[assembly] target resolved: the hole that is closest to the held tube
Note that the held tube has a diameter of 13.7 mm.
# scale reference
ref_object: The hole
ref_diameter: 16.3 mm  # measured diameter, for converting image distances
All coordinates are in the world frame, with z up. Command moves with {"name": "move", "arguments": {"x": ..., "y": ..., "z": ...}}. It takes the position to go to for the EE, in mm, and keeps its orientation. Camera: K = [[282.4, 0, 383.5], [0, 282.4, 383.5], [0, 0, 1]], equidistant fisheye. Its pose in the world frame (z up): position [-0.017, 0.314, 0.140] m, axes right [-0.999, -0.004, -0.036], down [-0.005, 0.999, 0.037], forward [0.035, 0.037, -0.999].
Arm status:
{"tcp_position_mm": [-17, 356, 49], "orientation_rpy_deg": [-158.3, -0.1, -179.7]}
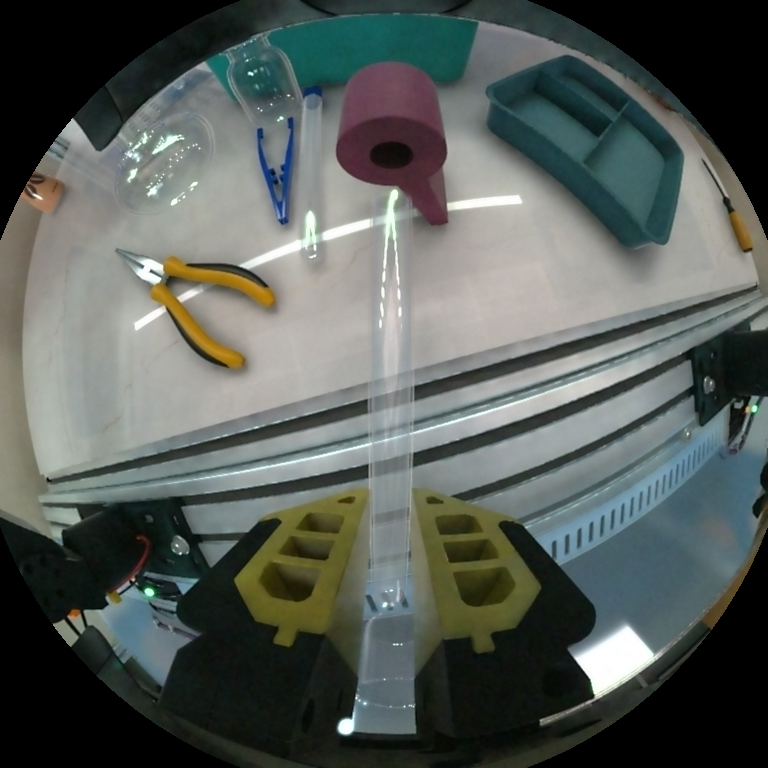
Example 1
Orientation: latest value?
[-158.3, -0.1, -179.7]

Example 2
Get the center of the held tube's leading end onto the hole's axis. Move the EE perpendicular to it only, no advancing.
{"name": "move", "arguments": {"x": -17, "y": 356, "z": 48}}
